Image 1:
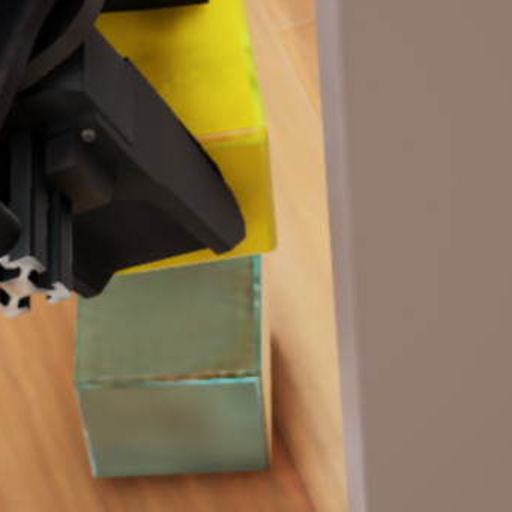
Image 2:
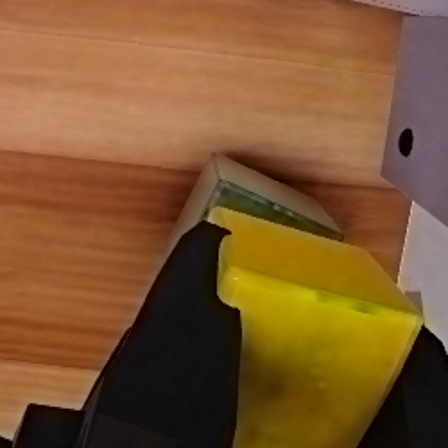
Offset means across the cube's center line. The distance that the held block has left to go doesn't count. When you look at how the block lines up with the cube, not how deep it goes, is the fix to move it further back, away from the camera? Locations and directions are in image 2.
Yes

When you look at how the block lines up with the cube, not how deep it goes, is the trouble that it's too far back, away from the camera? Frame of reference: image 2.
No

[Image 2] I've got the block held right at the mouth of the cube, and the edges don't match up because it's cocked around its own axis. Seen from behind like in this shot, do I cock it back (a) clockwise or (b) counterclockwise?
a
